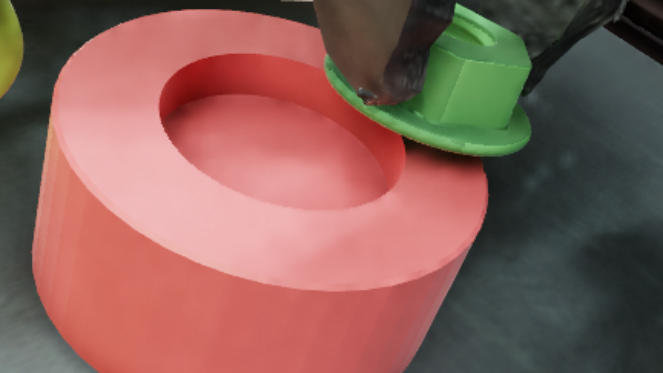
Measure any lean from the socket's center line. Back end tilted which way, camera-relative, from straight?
Away from the camera.
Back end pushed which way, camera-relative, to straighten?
Toward the camera.
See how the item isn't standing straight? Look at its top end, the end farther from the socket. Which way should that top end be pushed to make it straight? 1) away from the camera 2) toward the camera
2
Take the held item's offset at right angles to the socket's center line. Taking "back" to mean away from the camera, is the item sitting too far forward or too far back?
too far back
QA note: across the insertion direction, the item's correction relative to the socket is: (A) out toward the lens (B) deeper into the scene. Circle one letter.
A
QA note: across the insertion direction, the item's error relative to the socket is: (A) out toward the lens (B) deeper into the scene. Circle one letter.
B
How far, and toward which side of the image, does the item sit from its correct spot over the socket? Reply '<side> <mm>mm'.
right 18mm
